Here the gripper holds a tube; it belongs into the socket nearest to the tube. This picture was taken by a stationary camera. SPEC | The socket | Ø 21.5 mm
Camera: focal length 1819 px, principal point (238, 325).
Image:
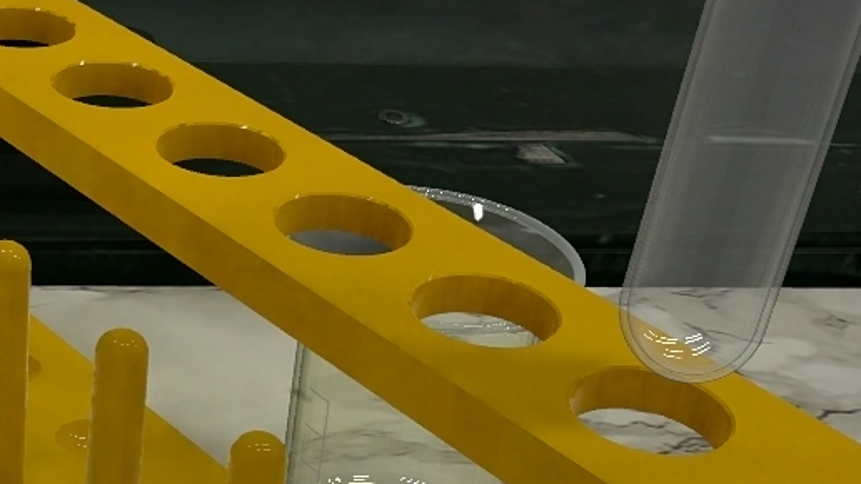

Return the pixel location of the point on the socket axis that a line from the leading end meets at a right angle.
(657, 379)
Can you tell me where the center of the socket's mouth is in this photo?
(650, 409)
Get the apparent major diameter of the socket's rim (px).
167 px
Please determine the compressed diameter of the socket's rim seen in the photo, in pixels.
80 px
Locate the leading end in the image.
(673, 372)
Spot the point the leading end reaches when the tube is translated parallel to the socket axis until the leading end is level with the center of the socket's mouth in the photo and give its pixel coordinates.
(666, 401)
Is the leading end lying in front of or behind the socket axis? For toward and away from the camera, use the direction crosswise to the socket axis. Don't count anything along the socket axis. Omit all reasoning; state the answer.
behind
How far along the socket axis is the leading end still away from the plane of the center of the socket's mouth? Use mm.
4.7 mm
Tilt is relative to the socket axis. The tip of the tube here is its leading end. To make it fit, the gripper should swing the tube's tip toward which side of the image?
Right
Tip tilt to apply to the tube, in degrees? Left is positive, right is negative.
-3°
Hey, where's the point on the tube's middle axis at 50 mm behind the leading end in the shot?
(783, 24)
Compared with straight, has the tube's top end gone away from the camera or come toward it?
Away
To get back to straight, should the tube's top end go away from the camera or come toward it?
Toward
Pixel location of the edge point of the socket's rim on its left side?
(570, 389)
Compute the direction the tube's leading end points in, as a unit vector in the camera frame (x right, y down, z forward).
[-0.16, 0.87, 0.47]
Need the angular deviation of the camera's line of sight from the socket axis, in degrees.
60°
